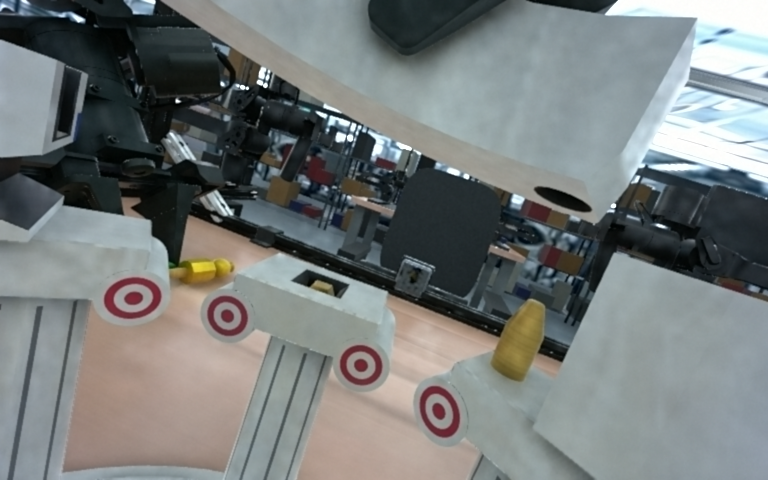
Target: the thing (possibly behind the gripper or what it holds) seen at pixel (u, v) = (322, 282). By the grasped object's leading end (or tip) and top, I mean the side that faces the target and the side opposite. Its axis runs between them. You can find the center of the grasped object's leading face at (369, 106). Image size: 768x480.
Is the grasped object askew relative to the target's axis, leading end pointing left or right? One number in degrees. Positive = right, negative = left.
-9
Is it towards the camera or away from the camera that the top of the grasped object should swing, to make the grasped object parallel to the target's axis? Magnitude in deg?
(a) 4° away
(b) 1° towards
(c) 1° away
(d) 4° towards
d
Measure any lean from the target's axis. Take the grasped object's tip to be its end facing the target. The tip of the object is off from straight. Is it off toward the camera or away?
toward
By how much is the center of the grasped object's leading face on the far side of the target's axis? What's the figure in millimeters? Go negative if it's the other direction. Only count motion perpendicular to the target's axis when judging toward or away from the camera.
-0.7
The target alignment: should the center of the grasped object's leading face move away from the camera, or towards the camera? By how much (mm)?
0.7 mm away
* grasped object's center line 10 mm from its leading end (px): (390, 63)
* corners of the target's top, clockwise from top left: (233, 270), (277, 251), (389, 291), (382, 324)
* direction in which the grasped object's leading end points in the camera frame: [-0.46, 0.89, 0.07]
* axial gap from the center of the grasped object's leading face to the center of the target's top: 41.3 mm
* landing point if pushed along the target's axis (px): (314, 281)
